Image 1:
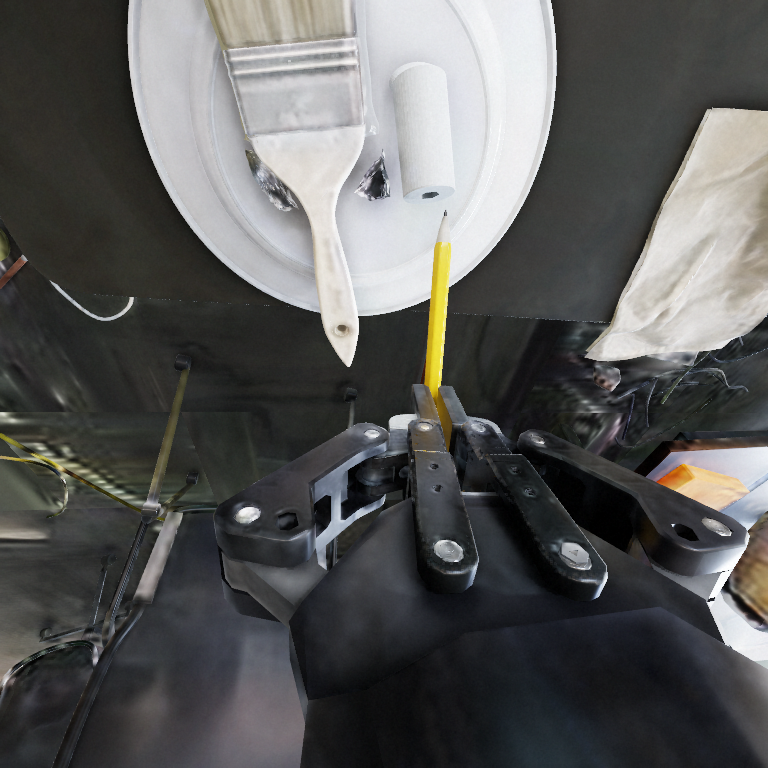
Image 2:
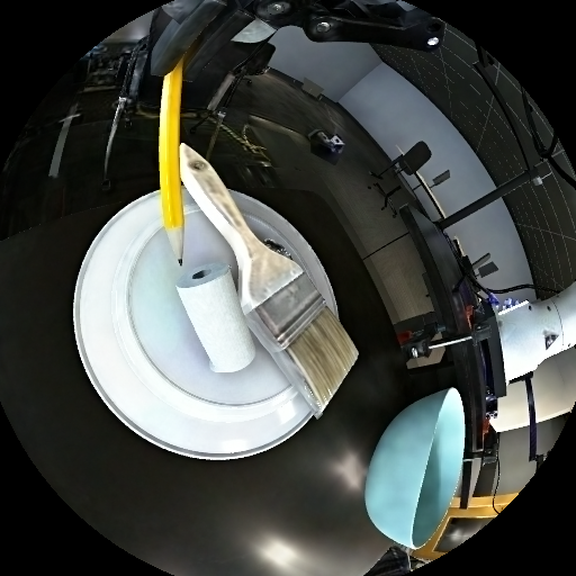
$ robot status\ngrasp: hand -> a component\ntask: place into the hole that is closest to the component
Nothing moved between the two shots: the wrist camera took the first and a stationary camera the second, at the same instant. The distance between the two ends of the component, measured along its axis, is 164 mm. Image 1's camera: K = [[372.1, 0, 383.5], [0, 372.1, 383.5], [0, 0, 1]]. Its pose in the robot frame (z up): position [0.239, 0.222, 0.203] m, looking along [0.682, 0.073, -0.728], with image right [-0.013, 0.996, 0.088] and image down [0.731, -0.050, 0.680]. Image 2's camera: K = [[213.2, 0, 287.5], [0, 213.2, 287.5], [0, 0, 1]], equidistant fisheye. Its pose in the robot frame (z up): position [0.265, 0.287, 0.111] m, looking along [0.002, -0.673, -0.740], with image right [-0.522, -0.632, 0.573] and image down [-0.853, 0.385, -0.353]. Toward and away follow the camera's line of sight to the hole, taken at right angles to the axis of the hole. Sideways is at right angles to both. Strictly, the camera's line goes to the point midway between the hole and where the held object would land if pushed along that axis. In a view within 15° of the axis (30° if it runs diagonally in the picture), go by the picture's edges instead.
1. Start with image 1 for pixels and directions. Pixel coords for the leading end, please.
[445, 209]
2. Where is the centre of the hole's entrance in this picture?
[429, 195]
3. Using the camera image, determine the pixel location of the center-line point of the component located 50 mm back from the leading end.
[436, 330]
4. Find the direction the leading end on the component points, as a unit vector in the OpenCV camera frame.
[0.05, -0.98, -0.17]
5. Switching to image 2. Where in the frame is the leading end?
[181, 265]
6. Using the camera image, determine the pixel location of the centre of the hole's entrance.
[201, 274]
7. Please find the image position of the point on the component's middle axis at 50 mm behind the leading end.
[169, 128]
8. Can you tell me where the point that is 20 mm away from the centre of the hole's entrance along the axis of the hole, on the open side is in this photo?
[185, 222]
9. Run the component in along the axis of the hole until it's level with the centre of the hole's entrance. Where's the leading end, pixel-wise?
[187, 281]
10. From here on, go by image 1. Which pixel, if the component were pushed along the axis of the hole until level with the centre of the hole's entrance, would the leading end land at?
[444, 194]
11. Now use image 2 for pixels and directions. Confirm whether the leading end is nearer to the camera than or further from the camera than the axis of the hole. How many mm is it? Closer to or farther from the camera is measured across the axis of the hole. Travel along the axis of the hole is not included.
Nearer, 2.2 mm
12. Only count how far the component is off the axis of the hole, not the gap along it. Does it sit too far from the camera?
No.
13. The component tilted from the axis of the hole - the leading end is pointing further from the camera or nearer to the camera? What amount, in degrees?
Nearer, 5°
